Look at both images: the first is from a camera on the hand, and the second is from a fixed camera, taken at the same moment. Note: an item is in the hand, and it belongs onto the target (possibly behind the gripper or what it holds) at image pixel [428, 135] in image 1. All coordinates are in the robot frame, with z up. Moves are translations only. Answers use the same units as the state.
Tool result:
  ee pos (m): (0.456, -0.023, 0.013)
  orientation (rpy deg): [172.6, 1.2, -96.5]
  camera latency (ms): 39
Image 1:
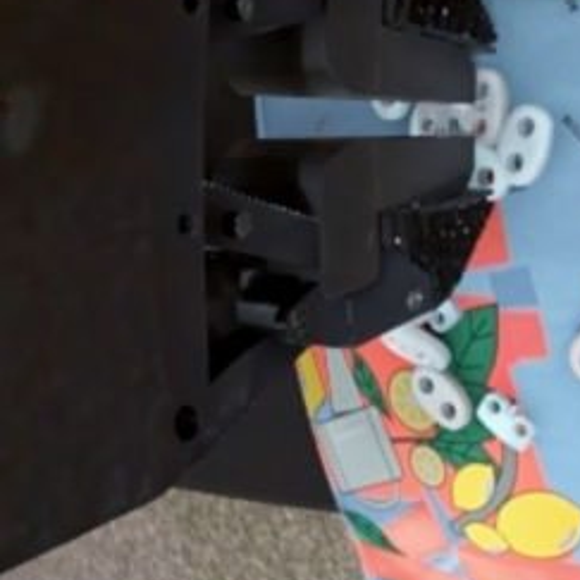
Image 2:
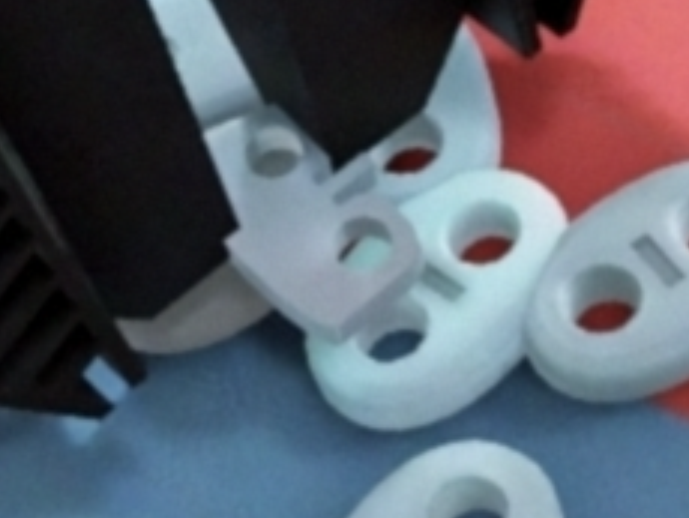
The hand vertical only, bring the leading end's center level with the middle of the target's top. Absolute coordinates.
(0.456, -0.023, 0.010)
